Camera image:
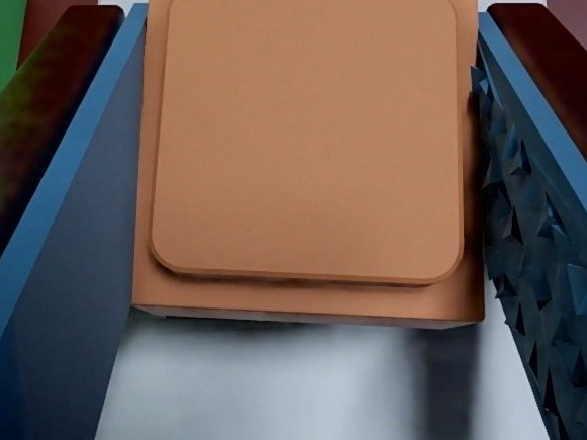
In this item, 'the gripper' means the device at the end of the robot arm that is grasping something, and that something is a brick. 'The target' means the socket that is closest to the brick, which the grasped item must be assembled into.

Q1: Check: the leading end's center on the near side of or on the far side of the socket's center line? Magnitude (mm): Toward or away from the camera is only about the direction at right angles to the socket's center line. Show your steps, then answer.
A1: Leading end at (304, 177), socket at (305, 174)
Gap along the axis ≈ 6.6 mm
Pushed straight in, it lands at (302, 192)
Its miss has a component of 18.2 px to the near side
Scale that way ≈ 8.06 px/mm
Offset = 18.2 / 8.06 = 2.3 mm
So: 2.3 mm to the near side

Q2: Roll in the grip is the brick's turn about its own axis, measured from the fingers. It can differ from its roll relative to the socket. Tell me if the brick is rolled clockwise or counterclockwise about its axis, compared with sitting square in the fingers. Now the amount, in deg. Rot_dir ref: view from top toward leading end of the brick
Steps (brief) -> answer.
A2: Across its leading end, its midline runs from (164, 171) to (446, 182)
Square in the fingers, that would run from (163, 176) to (445, 177)
So it's rolled about 2° clockwise
So: 2° clockwise

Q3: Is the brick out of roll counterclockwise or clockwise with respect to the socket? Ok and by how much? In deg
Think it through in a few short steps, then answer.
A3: Across its leading end, its midline runs from (164, 171) to (446, 182)
Matched to the socket, that would run from (164, 173) to (446, 181)
So it's rolled about 1° clockwise
So: 1° clockwise

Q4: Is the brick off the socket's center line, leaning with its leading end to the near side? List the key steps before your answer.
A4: Leading end at (304, 177)
20 mm back along its center line: (307, 133)
If it were straight, that would be at (309, 116)
The difference has a component of 16.7 px to the near side
At about 10.35 px/mm, that's 16.7 / 10.35 = 1.6 mm
Its top leans asin(1.6 / 20) = 5° that way, so its leading end points to the far side
So: No

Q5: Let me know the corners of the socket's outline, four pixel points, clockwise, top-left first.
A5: (172, 39), (446, 45), (458, 328), (149, 317)

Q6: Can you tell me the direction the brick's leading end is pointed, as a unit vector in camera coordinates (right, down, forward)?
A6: [0.04, 0.29, 0.96]
